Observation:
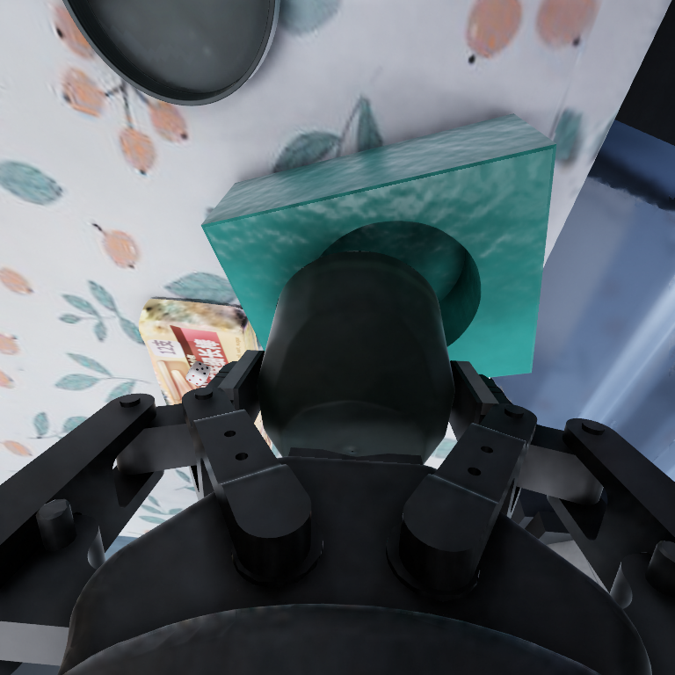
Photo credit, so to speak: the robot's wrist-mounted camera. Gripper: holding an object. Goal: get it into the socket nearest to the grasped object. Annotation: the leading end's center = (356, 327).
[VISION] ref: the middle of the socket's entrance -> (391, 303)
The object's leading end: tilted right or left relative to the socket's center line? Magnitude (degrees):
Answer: left, 1°

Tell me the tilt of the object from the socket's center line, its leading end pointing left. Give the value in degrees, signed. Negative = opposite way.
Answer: 1

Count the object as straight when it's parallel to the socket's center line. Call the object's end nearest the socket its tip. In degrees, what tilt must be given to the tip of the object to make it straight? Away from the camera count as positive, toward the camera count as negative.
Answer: -3°

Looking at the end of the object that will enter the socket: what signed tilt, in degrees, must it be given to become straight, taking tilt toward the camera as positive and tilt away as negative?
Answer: 3°

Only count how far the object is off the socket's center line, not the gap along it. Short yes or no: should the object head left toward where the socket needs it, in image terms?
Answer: No

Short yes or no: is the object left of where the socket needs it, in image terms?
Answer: Yes

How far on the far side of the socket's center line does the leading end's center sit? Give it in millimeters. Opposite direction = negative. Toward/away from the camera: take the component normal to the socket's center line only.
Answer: 6

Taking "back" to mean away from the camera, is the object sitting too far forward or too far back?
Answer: too far back

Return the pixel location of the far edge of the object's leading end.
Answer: (359, 386)

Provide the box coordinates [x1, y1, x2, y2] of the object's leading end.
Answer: [274, 251, 441, 385]

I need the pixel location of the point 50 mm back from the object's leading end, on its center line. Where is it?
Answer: (354, 409)

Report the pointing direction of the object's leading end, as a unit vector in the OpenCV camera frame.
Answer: [0.06, -0.61, 0.79]

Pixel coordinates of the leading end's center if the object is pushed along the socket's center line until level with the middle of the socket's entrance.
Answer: (357, 313)

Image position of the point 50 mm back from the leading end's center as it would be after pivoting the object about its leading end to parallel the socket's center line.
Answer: (352, 413)
